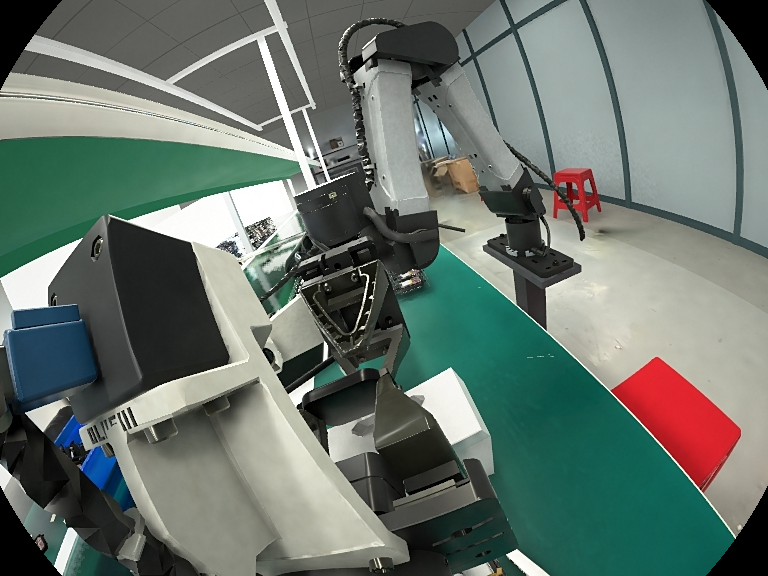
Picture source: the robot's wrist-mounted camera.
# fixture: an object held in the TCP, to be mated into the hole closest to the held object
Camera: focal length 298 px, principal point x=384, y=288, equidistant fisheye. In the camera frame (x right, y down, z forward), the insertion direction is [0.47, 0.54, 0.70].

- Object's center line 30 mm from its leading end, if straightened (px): x=334, y=398
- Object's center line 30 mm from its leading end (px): x=340, y=392
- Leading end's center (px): x=364, y=411

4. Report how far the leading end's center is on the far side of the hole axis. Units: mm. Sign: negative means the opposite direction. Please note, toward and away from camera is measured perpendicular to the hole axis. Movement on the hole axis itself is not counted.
0.9
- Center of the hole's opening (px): x=386, y=417
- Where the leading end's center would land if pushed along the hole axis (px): x=384, y=419
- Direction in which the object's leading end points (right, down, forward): [0.36, 0.65, 0.67]
